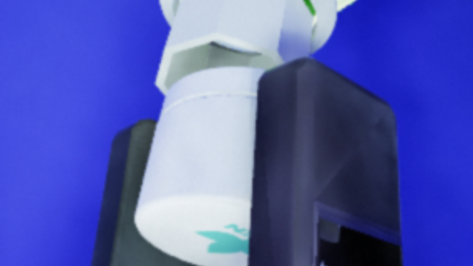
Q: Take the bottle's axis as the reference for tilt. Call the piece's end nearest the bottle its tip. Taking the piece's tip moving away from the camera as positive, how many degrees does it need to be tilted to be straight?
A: 7°
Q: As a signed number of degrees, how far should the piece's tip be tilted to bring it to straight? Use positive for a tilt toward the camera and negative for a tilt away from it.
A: -7°
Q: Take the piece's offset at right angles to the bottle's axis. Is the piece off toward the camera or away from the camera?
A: away from the camera
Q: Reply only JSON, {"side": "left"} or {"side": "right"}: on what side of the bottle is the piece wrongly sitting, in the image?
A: {"side": "right"}
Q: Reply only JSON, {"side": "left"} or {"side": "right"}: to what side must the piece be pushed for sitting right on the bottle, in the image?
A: {"side": "left"}
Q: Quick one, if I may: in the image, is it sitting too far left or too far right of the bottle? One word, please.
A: right
